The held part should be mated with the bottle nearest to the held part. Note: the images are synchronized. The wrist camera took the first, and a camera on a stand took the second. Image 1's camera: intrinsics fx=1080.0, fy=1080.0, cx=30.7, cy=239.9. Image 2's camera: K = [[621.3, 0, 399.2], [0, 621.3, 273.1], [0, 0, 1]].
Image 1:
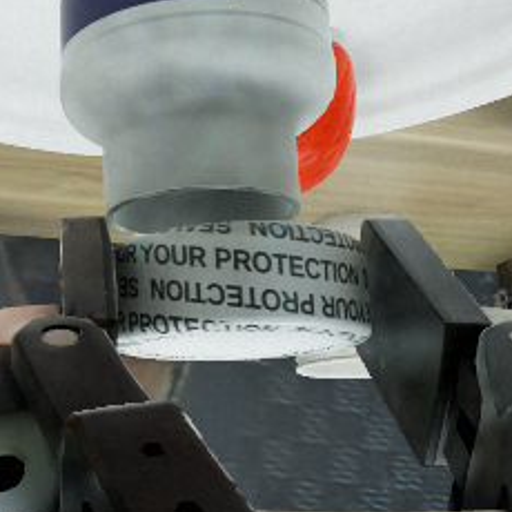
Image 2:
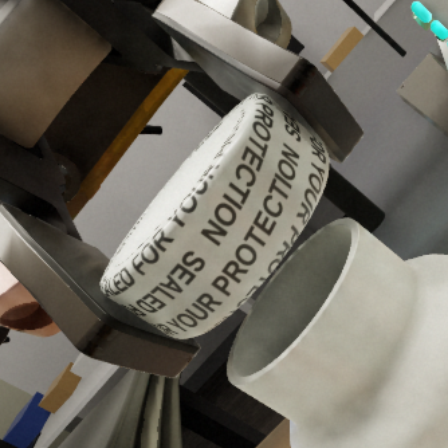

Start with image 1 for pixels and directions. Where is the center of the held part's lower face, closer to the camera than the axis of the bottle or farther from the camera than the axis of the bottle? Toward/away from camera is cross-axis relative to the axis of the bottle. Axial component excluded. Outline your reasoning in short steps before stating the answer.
Image 1: leading end at (232, 248), bottle at (201, 215)
Image 2: leading end at (255, 243), bottle at (289, 296)
Let g be the gap along the axis, d the offset away from image 1's camera, and s the offset to the right in image 1
s ≈ 4.5 mm
In image 1 it looks 5.4 mm out along the axis: 0.96 g + 0.27 d = 5.4
In image 2 it looks 9.7 mm out along the axis: 0.95 g - 0.3 d + 0.03 s = 9.7
Solving: g = 7.7 mm, d = -7.4 mm
Answer: Closer
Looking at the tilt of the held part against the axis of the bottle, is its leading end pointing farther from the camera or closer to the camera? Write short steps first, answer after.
If it were straight, the held part would be seen about 76° from end-on
It's seen about 78° from end-on
Its back end leans 78 - 76 = 2° farther from the camera, so its leading end points closer to the camera
Answer: Closer
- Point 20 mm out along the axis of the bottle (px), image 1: (207, 335)
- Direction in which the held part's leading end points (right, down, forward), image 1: [-0.01, -0.97, 0.23]
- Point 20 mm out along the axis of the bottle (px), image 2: (182, 219)
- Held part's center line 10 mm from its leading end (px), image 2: (205, 206)
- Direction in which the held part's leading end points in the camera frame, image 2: [0.69, 0.58, 0.43]
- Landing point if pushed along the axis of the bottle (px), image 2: (291, 270)
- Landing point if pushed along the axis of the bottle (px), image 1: (229, 201)
